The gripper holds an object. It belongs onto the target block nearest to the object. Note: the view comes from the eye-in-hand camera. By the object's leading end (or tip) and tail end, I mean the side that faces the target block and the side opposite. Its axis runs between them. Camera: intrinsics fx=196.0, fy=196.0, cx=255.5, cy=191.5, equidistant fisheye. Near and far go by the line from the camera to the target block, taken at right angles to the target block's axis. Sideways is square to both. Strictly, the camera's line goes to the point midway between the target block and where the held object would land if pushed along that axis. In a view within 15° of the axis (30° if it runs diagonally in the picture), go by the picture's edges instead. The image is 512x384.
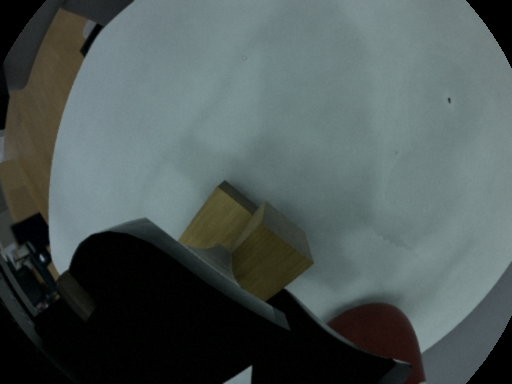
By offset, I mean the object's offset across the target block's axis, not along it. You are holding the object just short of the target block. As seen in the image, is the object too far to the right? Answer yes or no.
Yes
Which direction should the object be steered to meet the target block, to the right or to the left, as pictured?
It should be steered to the left.
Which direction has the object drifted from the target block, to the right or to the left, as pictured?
It has drifted to the right.
